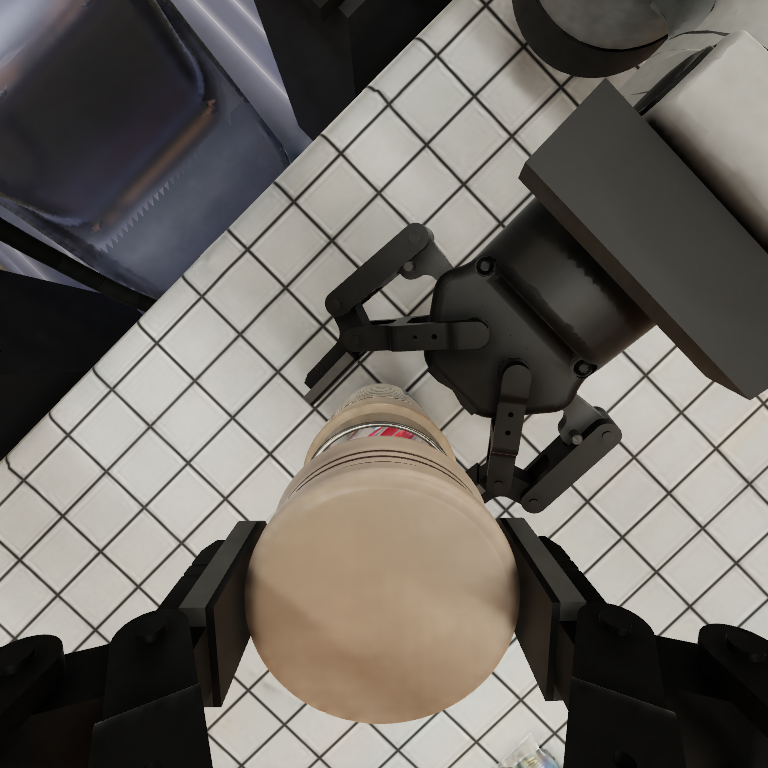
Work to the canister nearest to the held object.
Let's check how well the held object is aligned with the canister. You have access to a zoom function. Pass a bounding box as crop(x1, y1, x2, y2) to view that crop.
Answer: crop(170, 398, 540, 768)
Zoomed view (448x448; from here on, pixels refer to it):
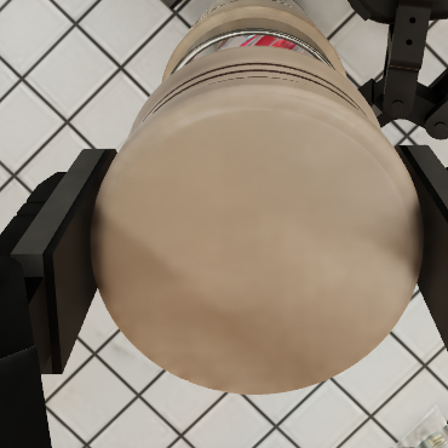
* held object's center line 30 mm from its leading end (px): (257, 253)
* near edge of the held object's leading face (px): (257, 44)
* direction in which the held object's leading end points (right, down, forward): [-0.02, -0.15, 0.99]
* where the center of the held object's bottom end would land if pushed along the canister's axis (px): (256, 140)
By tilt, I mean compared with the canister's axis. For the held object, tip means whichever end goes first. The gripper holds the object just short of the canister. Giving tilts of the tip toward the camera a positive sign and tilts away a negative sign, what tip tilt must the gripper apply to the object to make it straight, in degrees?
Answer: -5°
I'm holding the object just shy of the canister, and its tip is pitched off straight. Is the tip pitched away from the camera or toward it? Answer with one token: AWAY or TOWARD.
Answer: TOWARD
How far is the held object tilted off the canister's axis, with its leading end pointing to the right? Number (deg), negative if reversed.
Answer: -1
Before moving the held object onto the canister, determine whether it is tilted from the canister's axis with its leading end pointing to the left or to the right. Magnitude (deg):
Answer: left, 1°
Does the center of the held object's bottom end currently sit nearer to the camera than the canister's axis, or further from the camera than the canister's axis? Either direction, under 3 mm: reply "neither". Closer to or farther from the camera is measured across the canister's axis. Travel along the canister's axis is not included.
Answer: further
